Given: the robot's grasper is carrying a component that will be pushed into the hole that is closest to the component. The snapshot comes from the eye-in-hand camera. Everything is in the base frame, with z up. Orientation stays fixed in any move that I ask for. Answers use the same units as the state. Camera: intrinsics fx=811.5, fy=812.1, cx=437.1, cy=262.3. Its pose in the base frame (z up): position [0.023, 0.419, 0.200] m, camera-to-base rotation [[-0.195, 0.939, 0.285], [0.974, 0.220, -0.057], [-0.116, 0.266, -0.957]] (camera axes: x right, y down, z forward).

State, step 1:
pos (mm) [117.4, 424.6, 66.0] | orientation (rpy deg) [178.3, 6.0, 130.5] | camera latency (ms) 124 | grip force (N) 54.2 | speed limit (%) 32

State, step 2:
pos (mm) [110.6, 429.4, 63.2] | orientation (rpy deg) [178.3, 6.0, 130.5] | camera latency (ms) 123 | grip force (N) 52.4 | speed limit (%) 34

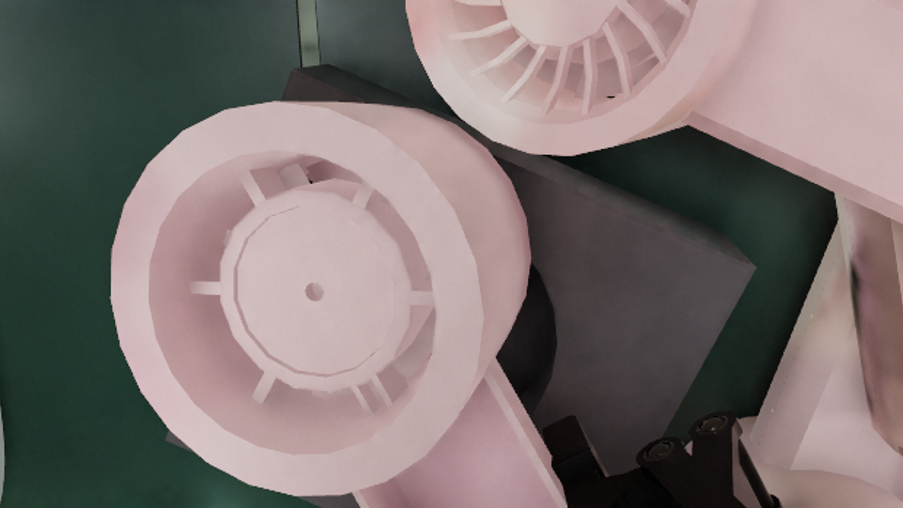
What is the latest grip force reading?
52.4 N

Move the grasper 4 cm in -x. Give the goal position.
[70.6, 429.4, 63.2]

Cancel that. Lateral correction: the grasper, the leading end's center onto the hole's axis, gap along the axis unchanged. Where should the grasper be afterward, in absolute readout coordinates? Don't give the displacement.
[131.2, 437.8, 63.2]
